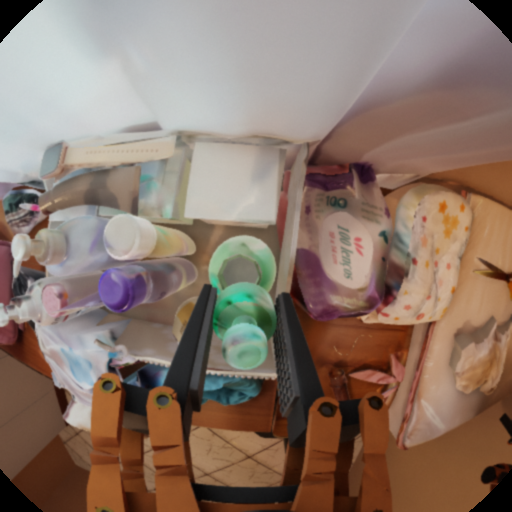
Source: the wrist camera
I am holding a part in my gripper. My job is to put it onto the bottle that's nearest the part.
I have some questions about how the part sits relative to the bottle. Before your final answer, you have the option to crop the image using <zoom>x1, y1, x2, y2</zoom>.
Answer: <zoom>160, 240, 320, 400</zoom>
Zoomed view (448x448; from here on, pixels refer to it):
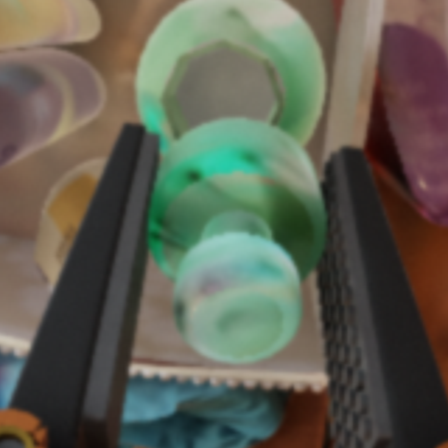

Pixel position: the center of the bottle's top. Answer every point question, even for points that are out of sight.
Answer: (222, 102)

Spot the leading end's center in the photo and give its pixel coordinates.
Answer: (236, 193)

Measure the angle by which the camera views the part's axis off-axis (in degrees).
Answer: 28°

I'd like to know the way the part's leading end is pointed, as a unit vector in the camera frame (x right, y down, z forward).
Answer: [-0.05, -0.25, 0.97]

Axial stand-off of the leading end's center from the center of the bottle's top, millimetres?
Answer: Hard to tell from nearly end-on: probably 3 to 18 mm. A side view would help.

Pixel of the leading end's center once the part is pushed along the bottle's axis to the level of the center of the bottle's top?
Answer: (239, 176)

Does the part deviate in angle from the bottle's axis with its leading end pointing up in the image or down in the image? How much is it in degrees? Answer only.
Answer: Up, 13°

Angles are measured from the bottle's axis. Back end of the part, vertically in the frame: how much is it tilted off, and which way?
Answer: 13°, down

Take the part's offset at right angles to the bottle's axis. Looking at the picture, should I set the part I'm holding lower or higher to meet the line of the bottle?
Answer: higher

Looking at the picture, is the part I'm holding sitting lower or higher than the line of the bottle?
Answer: lower
